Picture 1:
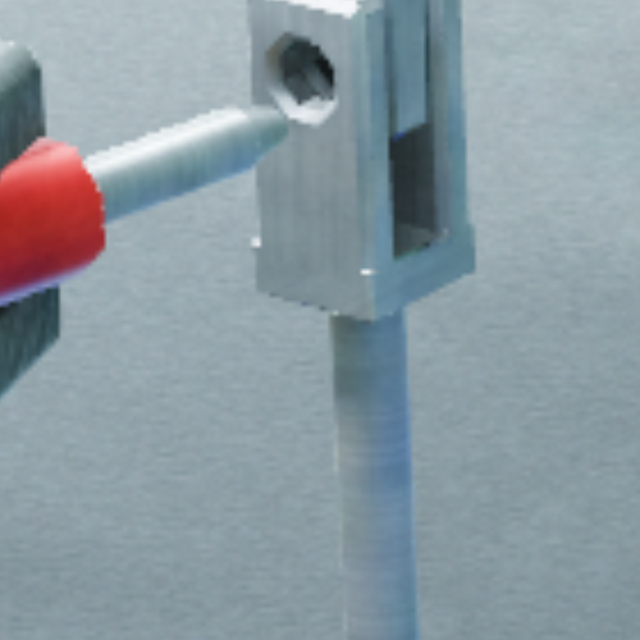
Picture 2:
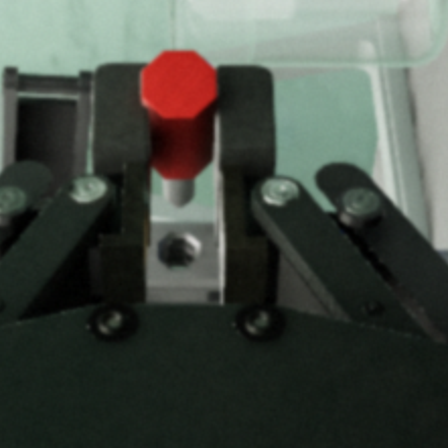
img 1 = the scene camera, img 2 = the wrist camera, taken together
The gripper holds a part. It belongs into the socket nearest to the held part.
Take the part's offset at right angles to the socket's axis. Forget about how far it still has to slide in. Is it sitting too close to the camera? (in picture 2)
No

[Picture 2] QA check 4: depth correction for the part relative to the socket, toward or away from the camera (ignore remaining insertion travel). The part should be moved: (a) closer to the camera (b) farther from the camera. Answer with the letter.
a

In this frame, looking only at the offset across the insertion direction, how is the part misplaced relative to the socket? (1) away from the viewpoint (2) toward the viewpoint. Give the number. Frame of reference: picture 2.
1

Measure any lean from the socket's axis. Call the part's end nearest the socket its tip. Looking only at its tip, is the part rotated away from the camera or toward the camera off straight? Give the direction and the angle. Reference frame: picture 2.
Away from the camera, 6°

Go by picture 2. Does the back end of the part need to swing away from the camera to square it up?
Yes
